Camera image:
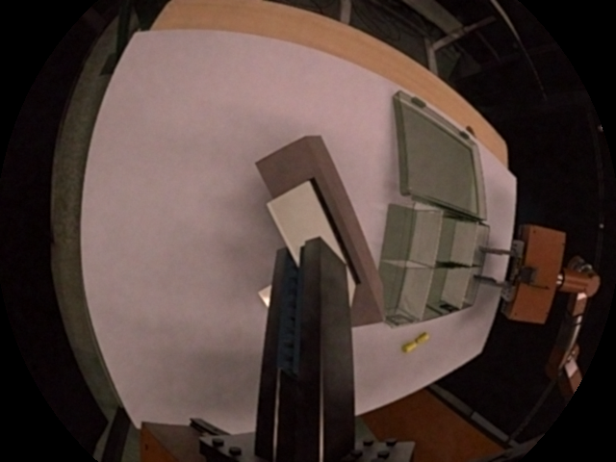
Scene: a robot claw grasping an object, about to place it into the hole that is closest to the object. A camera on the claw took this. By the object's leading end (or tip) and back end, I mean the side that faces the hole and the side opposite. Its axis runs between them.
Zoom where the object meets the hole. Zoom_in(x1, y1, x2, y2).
zoom_in(190, 120, 420, 350)
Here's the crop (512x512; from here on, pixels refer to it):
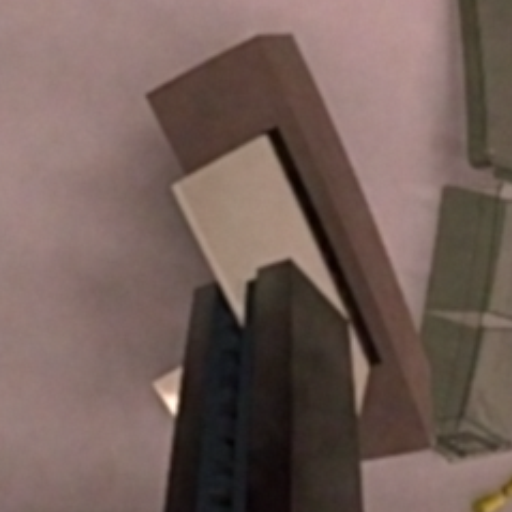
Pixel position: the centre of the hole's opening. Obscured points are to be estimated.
[329, 259]
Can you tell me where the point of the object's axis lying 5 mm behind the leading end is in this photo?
[316, 271]
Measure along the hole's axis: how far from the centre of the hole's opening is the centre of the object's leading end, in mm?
3 mm
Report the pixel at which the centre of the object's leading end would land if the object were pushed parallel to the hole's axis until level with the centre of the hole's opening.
[323, 255]
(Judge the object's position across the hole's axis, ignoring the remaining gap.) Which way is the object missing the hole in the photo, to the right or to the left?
It's missing it to the left.
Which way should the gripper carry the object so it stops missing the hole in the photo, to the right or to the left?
It should carry it to the right.
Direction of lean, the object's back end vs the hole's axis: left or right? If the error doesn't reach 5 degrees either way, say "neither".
neither
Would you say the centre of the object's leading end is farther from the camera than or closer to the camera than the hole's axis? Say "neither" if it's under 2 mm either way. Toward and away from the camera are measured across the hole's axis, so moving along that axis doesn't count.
neither
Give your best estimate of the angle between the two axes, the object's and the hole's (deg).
3 degrees
